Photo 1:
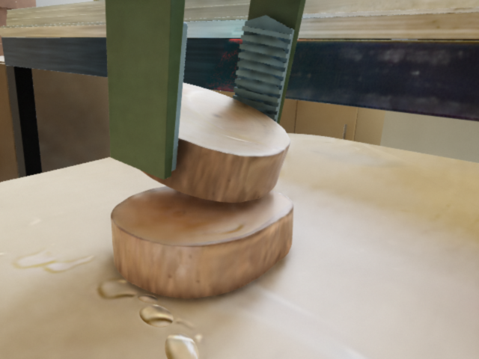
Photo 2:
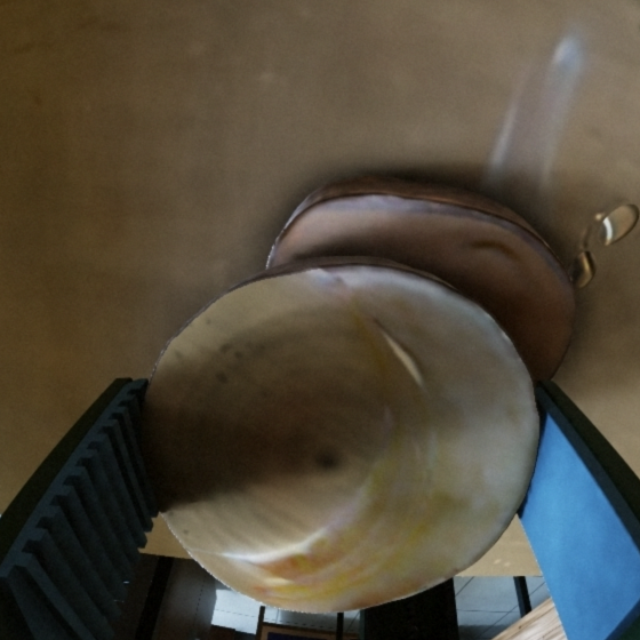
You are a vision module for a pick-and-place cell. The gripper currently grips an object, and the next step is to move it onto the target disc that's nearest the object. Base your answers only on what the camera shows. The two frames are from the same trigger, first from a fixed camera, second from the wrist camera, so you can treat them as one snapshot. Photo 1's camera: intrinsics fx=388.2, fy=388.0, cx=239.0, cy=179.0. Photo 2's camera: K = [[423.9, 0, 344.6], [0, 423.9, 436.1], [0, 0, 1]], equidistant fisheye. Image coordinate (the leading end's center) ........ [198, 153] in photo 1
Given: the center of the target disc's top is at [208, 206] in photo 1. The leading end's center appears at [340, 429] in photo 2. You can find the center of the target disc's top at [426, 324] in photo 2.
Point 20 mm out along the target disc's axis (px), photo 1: [210, 155]
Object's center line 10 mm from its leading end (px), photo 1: [204, 132]
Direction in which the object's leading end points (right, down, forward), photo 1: [-0.32, 0.85, 0.42]
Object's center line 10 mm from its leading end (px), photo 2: [338, 451]
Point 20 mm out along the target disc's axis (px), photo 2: [439, 378]
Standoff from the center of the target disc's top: 14.7 mm
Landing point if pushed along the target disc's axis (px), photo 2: [343, 387]
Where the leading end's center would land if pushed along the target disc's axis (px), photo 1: [197, 186]

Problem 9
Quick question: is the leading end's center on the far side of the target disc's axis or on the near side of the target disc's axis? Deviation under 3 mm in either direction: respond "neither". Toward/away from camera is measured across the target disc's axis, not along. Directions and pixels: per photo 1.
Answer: Far side

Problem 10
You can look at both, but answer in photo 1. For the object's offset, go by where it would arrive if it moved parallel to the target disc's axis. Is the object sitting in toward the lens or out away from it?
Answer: out

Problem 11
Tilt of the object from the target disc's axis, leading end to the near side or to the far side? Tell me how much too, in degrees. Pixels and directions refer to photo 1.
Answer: 11° to the far side

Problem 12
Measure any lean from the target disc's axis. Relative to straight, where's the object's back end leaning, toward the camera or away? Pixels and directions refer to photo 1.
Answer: It's leaning toward the camera.
